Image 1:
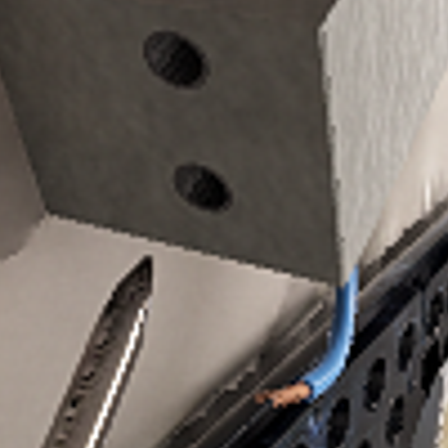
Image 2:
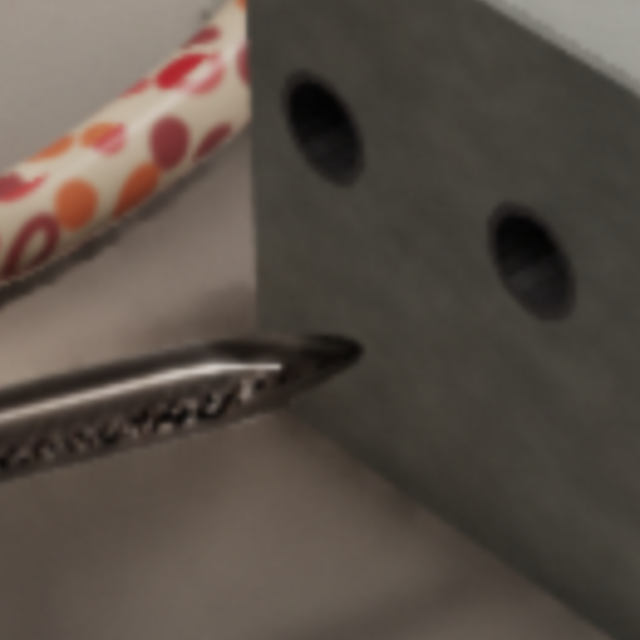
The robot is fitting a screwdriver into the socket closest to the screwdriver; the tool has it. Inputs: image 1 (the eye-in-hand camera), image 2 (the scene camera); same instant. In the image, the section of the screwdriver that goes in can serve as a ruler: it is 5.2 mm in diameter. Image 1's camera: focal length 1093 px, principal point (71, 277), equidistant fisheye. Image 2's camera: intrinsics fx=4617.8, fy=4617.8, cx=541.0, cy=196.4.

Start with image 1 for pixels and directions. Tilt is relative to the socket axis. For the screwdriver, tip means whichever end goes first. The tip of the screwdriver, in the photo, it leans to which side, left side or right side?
left
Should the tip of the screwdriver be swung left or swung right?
It should be swung right.
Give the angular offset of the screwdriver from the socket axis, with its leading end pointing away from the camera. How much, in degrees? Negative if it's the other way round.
11
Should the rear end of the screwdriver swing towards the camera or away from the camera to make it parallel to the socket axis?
Away
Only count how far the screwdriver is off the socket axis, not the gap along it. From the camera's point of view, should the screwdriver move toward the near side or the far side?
Toward the far side.
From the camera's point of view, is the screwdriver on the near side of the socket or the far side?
The near side.
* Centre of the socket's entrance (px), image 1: (202, 188)
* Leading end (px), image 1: (149, 260)
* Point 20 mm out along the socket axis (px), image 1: (120, 317)
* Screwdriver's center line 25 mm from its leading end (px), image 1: (74, 441)
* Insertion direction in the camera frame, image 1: [0.49, -0.71, 0.51]
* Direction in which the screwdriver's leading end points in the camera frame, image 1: [0.32, -0.67, 0.67]
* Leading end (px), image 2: (356, 349)
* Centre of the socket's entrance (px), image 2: (531, 262)
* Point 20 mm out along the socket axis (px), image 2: (268, 411)
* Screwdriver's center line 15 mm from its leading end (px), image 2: (136, 403)
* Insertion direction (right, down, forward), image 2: [0.73, -0.40, 0.56]
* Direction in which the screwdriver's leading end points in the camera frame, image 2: [0.77, -0.18, 0.61]
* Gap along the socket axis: 12.7 mm
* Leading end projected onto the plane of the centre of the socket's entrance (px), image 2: (519, 257)
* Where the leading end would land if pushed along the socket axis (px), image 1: (199, 181)
